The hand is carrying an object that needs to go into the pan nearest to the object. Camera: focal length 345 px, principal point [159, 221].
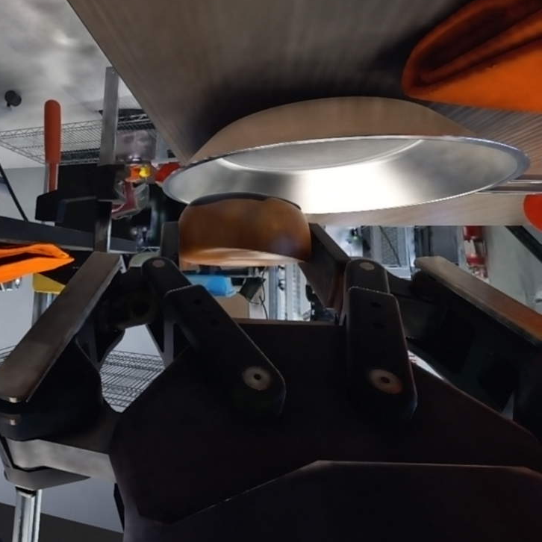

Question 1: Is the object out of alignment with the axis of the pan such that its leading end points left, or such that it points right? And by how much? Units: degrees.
0 deg
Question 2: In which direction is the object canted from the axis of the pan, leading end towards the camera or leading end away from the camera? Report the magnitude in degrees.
5 deg away
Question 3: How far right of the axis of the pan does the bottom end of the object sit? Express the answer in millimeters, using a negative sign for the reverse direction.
-30.7
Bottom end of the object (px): [241, 202]
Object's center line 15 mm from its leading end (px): [241, 233]
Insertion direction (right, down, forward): [0.03, -0.99, 0.12]
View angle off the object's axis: 75 deg
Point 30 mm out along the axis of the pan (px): [313, 257]
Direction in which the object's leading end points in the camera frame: [0.06, -0.98, 0.19]
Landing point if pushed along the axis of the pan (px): [241, 192]
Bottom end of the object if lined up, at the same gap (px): [311, 201]
